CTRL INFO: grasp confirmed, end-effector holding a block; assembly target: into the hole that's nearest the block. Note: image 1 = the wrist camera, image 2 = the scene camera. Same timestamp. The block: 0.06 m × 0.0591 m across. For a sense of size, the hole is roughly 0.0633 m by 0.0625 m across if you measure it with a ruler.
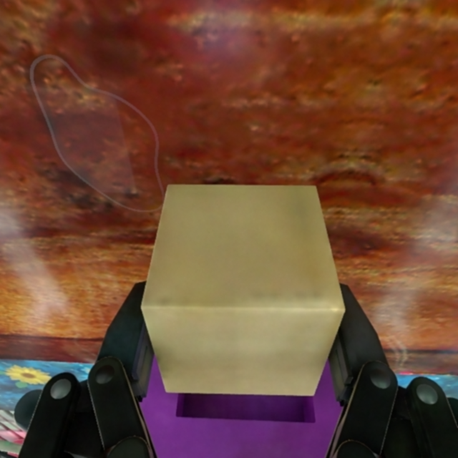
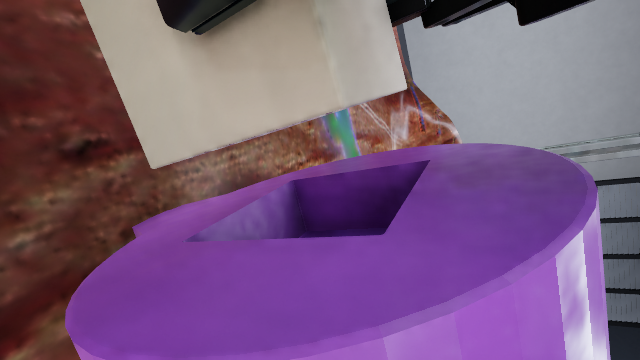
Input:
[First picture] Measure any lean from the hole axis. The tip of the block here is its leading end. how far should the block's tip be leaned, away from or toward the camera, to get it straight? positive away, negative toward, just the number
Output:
+3°
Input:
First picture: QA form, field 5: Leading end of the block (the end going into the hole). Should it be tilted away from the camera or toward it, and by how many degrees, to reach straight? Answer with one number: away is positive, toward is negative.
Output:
3°
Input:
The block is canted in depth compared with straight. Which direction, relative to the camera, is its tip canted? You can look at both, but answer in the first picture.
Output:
Toward the camera
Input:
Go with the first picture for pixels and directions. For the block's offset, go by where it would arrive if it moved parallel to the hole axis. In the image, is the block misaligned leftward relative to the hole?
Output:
Yes
